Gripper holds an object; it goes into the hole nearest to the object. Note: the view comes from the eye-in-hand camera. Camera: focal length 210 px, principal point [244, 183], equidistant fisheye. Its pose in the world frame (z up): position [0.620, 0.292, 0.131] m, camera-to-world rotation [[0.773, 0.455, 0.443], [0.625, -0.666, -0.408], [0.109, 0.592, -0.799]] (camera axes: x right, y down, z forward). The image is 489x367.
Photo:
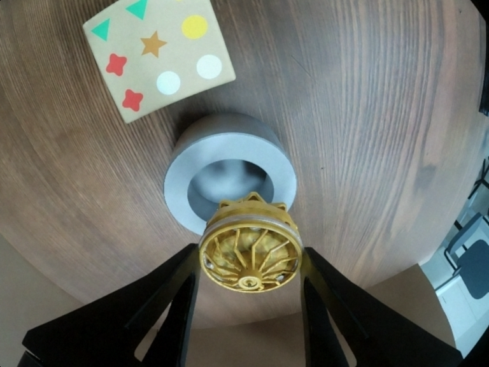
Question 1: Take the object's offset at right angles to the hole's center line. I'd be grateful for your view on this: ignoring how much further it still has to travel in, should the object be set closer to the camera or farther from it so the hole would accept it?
closer
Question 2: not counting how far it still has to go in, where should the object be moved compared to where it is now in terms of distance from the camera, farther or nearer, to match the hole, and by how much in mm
nearer, 9.5 mm
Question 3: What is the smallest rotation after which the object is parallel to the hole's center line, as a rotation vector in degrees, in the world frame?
[2, 13, 0]
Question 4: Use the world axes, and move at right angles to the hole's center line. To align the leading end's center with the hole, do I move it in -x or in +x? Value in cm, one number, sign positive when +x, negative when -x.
-1.30
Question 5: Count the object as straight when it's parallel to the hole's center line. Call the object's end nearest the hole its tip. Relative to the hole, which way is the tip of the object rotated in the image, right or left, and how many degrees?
Right, 8 degrees
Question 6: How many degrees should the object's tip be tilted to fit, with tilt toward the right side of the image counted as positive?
-8°
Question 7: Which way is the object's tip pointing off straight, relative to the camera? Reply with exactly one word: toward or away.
away
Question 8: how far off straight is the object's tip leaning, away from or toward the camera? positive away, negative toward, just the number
+11°
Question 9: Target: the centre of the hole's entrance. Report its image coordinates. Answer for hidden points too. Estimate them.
[231, 197]
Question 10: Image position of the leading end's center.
[251, 231]
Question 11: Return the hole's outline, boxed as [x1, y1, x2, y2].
[187, 158, 274, 226]
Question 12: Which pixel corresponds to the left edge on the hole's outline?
[188, 202]
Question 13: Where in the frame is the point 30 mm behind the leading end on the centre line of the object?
[249, 272]
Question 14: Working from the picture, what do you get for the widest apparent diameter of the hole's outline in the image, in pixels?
87 px
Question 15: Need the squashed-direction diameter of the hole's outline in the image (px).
67 px
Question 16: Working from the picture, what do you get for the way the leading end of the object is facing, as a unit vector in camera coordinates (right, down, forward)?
[0.05, -0.44, 0.89]
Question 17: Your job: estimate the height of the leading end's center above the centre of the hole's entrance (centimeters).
1.99 cm
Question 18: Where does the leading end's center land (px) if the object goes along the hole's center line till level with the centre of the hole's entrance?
[247, 206]
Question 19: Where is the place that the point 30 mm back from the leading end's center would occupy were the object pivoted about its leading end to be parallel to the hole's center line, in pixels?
[259, 278]
